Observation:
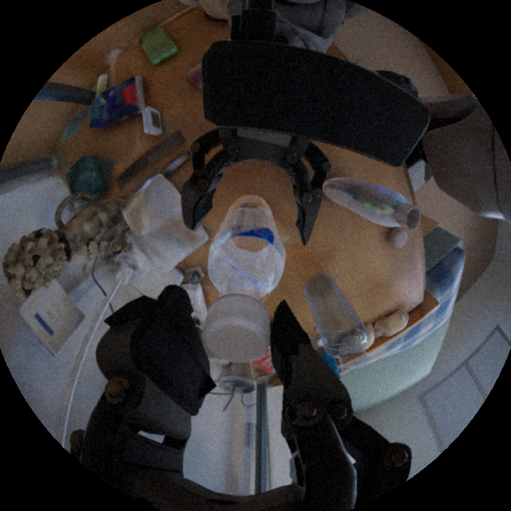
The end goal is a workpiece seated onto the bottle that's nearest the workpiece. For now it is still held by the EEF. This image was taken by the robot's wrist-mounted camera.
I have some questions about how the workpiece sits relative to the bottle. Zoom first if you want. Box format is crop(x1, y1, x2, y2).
crop(150, 240, 300, 390)
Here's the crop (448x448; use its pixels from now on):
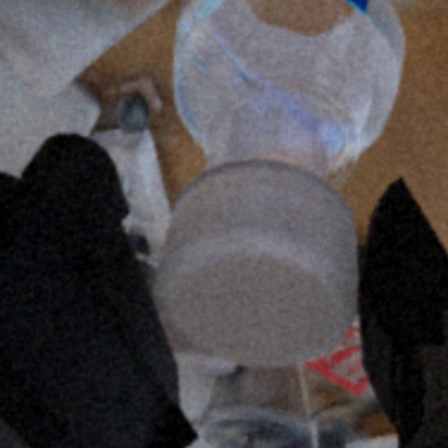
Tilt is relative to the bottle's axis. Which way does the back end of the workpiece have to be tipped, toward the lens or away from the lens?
Away from the lens
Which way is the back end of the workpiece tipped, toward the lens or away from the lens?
Toward the lens
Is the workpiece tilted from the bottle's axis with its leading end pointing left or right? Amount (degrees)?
right, 1 degree
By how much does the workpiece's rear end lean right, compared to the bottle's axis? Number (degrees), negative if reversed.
-1
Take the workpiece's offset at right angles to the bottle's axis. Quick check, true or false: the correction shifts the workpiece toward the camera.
False
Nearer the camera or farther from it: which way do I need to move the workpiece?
Farther from it.
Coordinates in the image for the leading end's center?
[263, 233]
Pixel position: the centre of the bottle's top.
[265, 196]
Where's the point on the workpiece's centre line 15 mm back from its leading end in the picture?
[255, 302]
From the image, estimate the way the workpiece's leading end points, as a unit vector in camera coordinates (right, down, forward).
[0.00, -0.38, 0.92]
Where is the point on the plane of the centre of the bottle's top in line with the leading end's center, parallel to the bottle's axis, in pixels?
[268, 172]
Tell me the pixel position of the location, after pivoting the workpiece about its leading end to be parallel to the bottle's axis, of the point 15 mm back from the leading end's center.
[256, 307]
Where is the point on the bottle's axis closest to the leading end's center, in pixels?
[260, 257]
